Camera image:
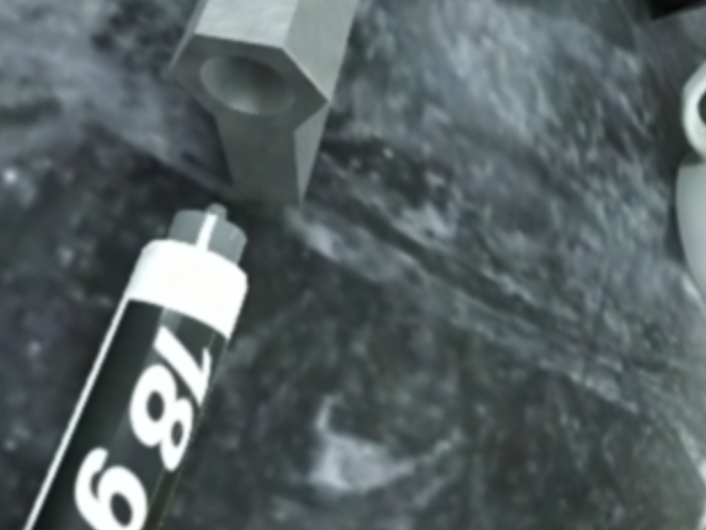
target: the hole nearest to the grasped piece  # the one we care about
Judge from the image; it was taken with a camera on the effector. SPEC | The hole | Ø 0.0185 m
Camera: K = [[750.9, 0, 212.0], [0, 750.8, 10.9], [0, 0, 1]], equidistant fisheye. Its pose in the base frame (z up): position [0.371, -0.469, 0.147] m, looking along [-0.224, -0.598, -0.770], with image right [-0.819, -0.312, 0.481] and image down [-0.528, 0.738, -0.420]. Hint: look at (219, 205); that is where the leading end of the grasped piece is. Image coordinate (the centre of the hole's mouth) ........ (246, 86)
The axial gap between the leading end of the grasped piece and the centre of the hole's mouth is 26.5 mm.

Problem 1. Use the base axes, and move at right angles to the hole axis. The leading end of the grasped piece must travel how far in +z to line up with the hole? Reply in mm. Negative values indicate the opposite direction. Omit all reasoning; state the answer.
-4.9
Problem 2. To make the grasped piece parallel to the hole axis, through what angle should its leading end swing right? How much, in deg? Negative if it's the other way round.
-1
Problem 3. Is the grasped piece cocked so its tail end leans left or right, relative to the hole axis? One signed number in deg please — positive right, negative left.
-1
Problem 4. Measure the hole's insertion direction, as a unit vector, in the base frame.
[0.00, -1.00, 0.00]
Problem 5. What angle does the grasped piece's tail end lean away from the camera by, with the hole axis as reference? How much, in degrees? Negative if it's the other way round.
0
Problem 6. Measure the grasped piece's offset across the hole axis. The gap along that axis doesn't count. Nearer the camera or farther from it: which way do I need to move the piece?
Farther from it.
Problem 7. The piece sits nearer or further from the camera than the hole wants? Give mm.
Nearer, 4.2 mm.
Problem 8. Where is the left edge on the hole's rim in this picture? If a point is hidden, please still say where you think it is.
(200, 70)
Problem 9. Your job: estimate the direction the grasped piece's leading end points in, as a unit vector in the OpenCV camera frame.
[0.32, -0.73, 0.60]
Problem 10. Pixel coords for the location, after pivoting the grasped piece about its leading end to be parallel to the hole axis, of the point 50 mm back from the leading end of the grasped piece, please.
(110, 493)
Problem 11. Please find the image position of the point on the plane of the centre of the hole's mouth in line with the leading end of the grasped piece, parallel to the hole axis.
(263, 79)
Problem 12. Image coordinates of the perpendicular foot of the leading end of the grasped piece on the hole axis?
(201, 209)
